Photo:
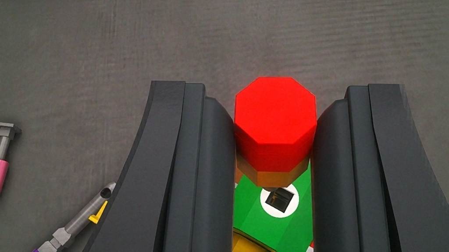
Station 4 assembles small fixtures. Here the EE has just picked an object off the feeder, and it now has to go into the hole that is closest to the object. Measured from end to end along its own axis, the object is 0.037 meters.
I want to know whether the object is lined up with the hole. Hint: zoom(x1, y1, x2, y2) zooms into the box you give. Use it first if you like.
zoom(190, 82, 360, 252)
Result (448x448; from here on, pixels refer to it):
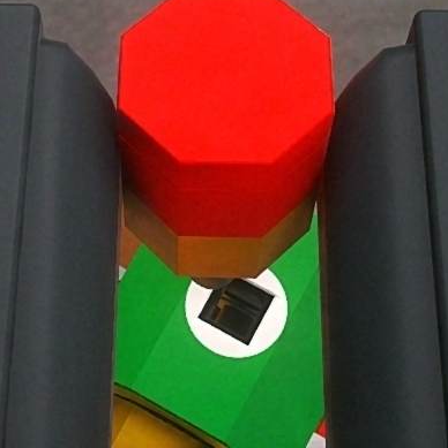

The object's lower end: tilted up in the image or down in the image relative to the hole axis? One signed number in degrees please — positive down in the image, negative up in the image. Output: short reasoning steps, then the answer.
Lower end at (211, 273)
30 mm back along its center line: (221, 118)
If it were straight, that would be at (222, 183)
The difference has a component of 66.8 px up in the image
At about 12.02 px/mm, that's 66.8 / 12.02 = 5.6 mm
Its upper end leans asin(5.6 / 30) = 11° that way, so its lower end points down in the image
Answer: 11

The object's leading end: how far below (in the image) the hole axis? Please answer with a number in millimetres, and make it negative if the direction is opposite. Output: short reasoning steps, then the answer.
Lower end at (211, 273), hole at (236, 306)
Gap along the axis ≈ 37.3 mm
Pushed straight in, it lands at (203, 342)
Its miss has a component of 35.6 px down in the image
Scale that way ≈ 7.78 px/mm
Offset = 35.6 / 7.78 = 4.6 mm
Answer: 4.6

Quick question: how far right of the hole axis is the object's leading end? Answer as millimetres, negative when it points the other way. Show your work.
Lower end at (211, 273), hole at (236, 306)
Gap along the axis ≈ 37.3 mm
Pushed straight in, it lands at (203, 342)
Its miss has a component of 34.2 px left
Scale that way ≈ 7.87 px/mm
Offset = 34.2 / 7.87 = 4.3 mm
Answer: -4.3
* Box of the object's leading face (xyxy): [188, 253, 234, 295]
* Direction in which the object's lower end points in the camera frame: [0.05, 0.52, 0.85]
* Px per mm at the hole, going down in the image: 7.7
